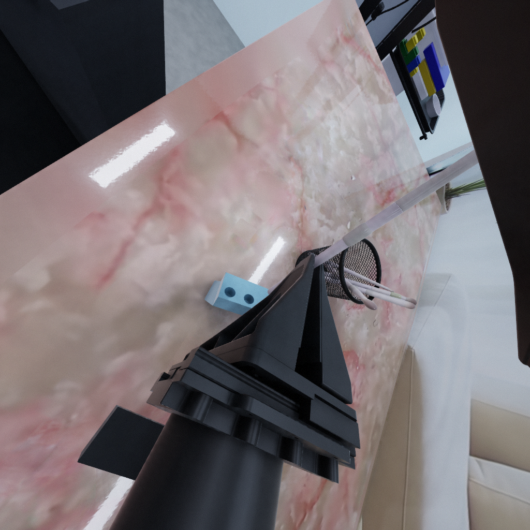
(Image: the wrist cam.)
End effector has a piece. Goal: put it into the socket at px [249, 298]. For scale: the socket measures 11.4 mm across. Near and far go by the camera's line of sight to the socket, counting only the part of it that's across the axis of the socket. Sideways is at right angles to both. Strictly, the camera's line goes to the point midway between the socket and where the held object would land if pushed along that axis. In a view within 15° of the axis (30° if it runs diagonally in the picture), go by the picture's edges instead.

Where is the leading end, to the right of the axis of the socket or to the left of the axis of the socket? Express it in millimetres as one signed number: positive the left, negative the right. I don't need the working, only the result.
-10.4

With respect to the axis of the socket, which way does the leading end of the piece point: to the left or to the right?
Left

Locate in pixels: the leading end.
(268, 293)

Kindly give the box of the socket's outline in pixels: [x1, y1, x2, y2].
[243, 294, 254, 304]

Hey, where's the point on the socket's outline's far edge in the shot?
(252, 295)

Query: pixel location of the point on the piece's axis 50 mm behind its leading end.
(311, 265)

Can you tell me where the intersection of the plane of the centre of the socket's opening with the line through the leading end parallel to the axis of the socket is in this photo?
(255, 307)
